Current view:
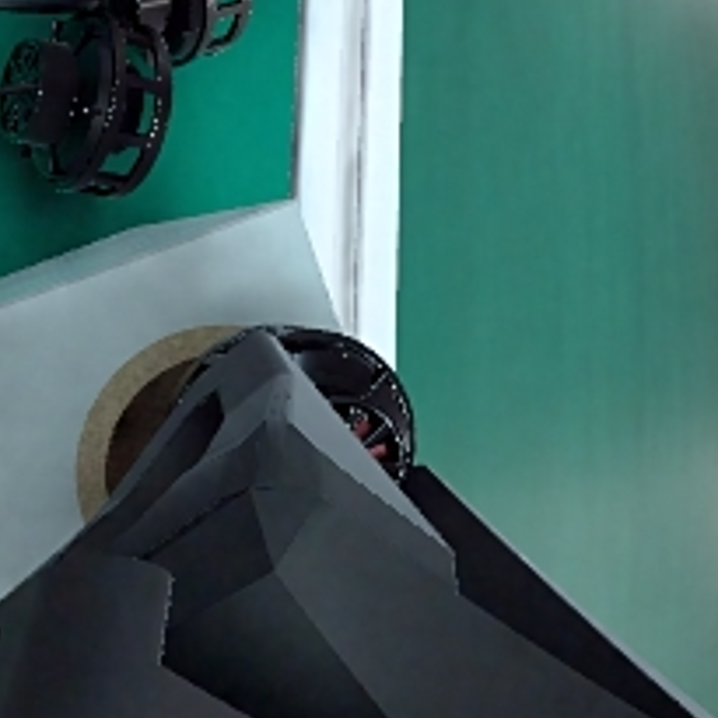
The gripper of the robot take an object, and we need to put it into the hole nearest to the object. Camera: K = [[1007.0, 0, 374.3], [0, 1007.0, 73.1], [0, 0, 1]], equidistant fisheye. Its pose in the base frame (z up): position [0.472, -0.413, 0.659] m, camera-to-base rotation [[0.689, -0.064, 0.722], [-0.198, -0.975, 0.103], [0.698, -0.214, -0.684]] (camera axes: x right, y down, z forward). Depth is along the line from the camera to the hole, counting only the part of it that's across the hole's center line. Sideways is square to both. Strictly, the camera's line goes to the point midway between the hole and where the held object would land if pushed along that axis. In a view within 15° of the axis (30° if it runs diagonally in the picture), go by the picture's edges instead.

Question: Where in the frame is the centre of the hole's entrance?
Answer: (223, 471)
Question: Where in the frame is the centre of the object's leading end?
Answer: (273, 436)
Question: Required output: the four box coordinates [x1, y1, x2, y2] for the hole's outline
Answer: [104, 353, 334, 585]
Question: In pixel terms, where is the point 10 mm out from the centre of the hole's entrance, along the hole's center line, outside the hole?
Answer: (242, 483)
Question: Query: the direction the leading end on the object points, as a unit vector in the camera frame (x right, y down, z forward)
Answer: [-0.47, 0.14, 0.87]
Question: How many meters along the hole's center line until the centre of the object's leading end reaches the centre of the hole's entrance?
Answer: 0.003 m
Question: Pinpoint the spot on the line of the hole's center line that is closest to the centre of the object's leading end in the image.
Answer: (229, 475)
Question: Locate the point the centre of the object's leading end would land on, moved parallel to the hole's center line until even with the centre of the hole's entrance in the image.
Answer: (266, 433)
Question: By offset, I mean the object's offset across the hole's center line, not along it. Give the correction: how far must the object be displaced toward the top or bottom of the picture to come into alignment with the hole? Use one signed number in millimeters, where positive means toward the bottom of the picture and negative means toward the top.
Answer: +9 mm
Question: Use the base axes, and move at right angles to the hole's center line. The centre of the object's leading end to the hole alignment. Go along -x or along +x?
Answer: -x
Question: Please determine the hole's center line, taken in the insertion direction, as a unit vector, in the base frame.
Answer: [0.32, 0.00, -0.95]
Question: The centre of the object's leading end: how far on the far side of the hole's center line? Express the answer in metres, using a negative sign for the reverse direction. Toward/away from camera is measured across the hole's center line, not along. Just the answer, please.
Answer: 0.004
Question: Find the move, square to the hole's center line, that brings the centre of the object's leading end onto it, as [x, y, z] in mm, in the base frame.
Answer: [-8.4, -4.5, -2.9]
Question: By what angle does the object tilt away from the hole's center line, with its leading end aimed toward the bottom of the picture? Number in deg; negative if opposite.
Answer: -0.8
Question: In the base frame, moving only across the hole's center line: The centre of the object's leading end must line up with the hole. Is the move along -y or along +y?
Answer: -y
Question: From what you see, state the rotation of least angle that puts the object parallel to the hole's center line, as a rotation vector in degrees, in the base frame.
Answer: [-2, -2, -1]
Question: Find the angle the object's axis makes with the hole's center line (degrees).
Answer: 3.1°
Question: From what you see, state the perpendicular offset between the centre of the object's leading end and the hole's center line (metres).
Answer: 0.010 m
